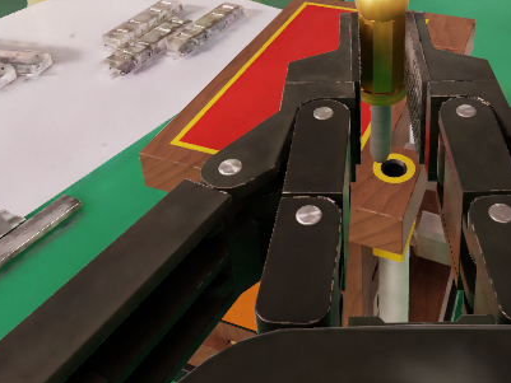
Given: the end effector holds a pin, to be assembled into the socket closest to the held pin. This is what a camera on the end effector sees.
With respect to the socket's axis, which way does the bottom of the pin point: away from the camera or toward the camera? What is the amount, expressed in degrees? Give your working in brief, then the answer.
If it were straight, the pin would be seen about 50° from end-on
It's seen about 48° from end-on
Its back end leans 50 - 48 = 2° toward the camera, so its bottom points away from the camera
Answer: away, 2°
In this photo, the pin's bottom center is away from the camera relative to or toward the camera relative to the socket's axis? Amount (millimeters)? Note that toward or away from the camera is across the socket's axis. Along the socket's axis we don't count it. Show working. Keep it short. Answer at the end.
Bottom at [380, 158], socket at [394, 167]
Gap along the axis ≈ 8.1 mm
Pushed straight in, it lands at [380, 180]
Its miss has a component of 13.0 px toward the camera
Scale that way ≈ 2.31 px/mm
Offset = 13.0 / 2.31 = 5.6 mm
Answer: toward, 5.6 mm
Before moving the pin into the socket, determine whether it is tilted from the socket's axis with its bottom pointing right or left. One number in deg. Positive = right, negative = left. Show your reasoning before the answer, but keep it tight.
Bottom at [380, 158]
50 mm back along its center line: [381, 9]
If it were straight, that would be at [379, 6]
The difference has a component of 2.2 px right
At about 3.84 px/mm, that's 2.2 / 3.84 = 0.6 mm
Its back end leans asin(0.6 / 50) = 1° that way, so its bottom points left
Answer: -1
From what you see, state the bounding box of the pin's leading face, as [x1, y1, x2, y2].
[371, 153, 388, 164]
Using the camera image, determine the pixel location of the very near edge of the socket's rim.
[394, 176]
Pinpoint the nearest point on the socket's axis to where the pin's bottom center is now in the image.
[394, 146]
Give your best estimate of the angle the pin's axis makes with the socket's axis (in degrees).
2°
